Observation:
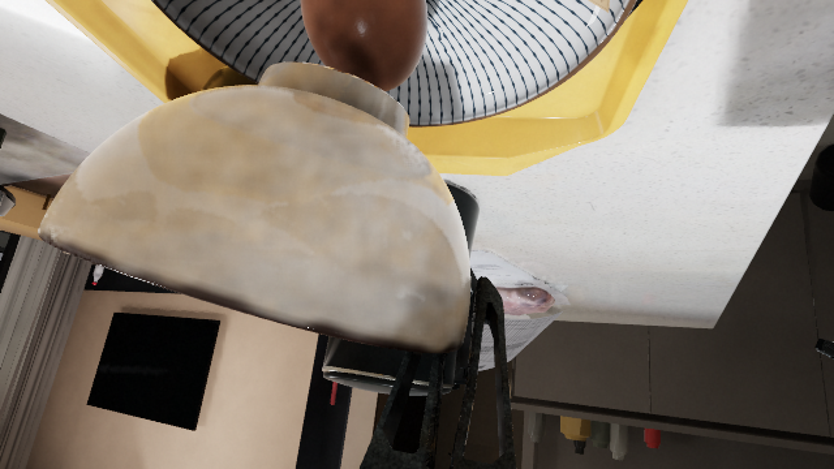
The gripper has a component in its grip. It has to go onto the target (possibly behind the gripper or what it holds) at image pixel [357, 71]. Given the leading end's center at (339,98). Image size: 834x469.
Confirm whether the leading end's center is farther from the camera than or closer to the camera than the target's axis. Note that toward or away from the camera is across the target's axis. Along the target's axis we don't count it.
Closer
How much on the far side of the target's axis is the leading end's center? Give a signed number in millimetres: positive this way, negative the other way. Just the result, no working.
-5
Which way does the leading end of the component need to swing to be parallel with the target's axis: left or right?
Left
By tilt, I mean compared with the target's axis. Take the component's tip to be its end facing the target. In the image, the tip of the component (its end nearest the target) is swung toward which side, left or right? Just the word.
right
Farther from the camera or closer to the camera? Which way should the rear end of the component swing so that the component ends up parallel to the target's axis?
Closer
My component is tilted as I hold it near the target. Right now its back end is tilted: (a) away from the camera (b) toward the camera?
a
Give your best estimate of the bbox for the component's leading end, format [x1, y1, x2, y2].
[265, 59, 410, 128]
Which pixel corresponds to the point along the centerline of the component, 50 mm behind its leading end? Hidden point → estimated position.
(296,250)
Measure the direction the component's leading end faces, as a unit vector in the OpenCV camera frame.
[0.24, -0.96, 0.11]
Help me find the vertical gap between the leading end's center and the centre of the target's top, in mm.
15 mm
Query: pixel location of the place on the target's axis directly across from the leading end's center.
(350,110)
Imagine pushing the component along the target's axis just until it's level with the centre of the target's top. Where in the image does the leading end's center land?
(346,58)
